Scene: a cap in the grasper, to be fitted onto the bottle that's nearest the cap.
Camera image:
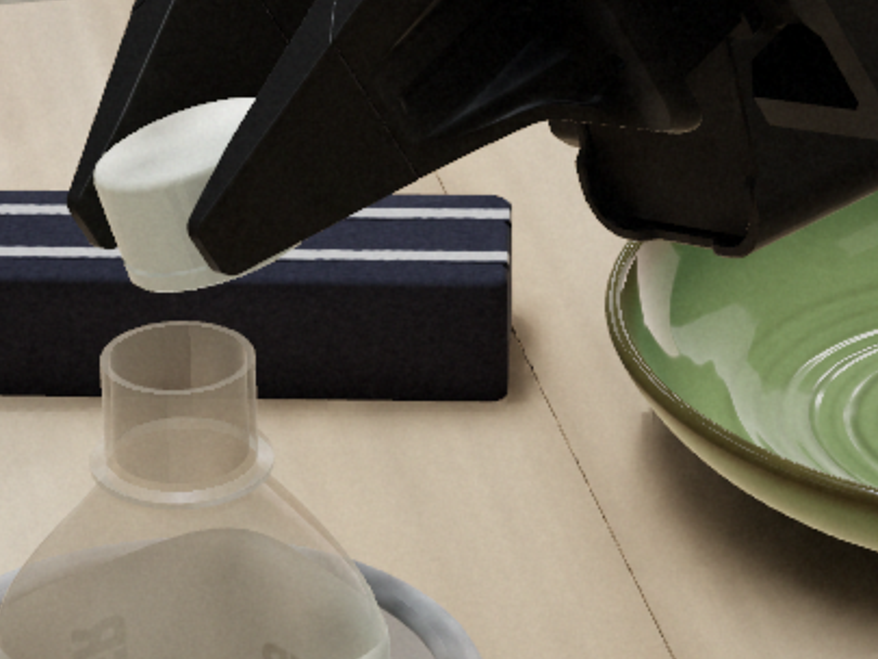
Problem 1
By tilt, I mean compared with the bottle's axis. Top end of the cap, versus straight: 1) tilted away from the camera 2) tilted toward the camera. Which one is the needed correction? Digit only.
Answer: 2

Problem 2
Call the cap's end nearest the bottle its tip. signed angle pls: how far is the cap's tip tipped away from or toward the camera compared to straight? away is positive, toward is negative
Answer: -6°

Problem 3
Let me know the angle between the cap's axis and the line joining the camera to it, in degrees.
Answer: 70 degrees

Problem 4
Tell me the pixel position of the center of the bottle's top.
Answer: (177, 356)

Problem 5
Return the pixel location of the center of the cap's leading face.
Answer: (225, 245)

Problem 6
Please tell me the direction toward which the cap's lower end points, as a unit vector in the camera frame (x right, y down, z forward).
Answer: [0.32, 0.88, 0.35]

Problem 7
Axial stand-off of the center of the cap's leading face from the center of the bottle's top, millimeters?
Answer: 16.0 mm

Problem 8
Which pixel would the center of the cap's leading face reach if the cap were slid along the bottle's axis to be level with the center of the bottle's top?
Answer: (228, 333)

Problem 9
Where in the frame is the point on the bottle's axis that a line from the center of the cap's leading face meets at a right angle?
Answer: (174, 267)

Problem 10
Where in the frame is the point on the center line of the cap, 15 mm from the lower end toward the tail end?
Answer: (195, 161)

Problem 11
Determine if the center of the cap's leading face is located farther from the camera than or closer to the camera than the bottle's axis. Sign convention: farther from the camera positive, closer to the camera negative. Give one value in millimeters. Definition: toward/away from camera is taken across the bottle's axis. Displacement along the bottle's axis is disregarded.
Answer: +7.3

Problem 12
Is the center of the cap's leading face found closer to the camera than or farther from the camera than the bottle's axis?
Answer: farther
